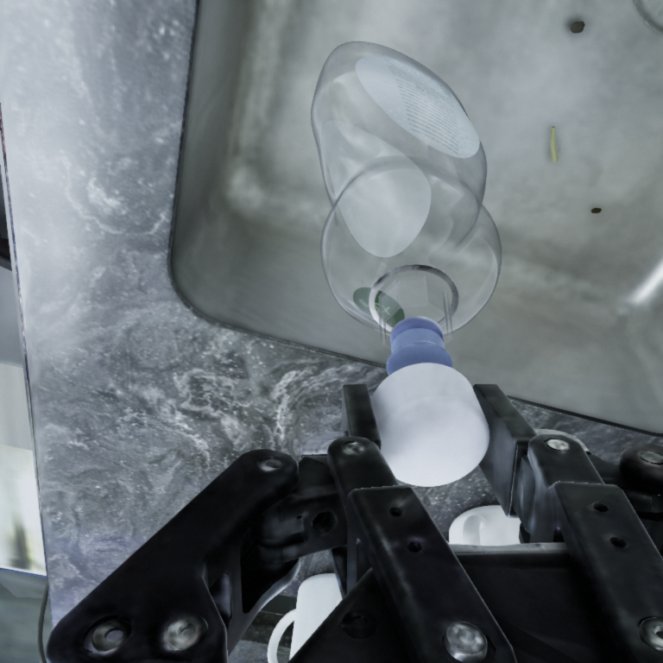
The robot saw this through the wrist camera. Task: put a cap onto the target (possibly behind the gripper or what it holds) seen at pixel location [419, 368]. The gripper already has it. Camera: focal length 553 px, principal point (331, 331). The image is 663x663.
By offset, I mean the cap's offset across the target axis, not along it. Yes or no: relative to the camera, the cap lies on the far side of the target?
Yes
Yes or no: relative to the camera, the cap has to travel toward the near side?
Yes
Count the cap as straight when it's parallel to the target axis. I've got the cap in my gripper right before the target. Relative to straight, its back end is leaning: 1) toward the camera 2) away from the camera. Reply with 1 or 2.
1
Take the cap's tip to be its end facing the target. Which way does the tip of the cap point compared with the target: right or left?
Left
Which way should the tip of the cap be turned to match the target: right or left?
Right
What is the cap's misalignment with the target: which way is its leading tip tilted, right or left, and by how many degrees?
Left, 7 degrees
